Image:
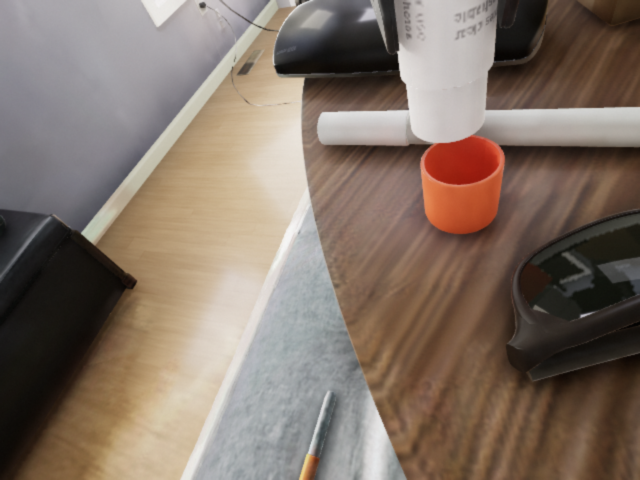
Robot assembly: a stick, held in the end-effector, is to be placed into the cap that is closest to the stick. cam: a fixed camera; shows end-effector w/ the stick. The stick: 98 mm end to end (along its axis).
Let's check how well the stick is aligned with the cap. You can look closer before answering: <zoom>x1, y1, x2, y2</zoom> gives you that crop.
<zoom>320, 0, 610, 290</zoom>
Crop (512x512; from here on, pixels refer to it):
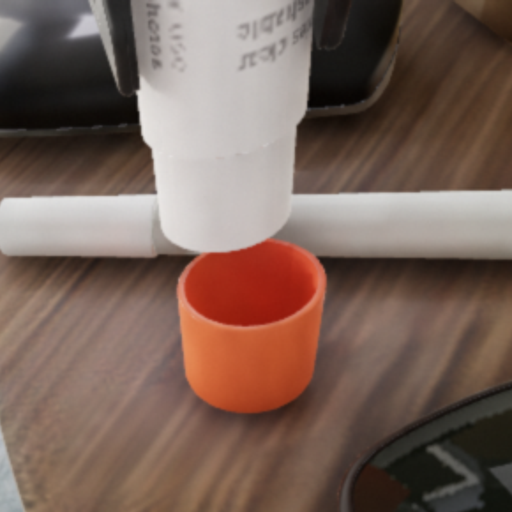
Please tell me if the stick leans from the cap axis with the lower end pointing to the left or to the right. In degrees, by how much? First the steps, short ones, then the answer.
Lower end at (223,213)
30 mm back along its center line: (219,50)
If it were straight, that would be at (221,52)
The difference has a component of 1.7 px to the left
At about 6.8 px/mm, that's 1.7 / 6.8 = 0.2 mm
Its top leans asin(0.2 / 30) = 0° that way
Final answer: 0 deg
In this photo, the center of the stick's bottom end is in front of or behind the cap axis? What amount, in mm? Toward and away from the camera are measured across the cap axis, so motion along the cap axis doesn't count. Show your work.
Lower end at (223,213), cap at (249,281)
Gap along the axis ≈ 9.2 mm
Pushed straight in, it lands at (224,252)
Its miss has a component of 31.3 px away from the viewer
Scale that way ≈ 3.35 px/mm
Offset = 31.3 / 3.35 = 9.3 mm
Final answer: behind, 9.3 mm
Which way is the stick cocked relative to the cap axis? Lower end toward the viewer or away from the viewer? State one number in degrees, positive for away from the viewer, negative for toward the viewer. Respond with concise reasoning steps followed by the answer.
If it were straight, the stick would be seen about 54° from end-on
It's seen about 56° from end-on
Its top leans 56 - 54 = 2° away from the viewer, so its lower end points toward the viewer
Final answer: -2
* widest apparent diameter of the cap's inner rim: 136 px
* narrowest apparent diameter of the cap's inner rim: 84 px
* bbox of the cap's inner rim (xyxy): [184, 241, 317, 325]
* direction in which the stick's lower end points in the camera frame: [0.27, 0.63, 0.73]
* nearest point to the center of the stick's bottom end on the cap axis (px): (249,242)
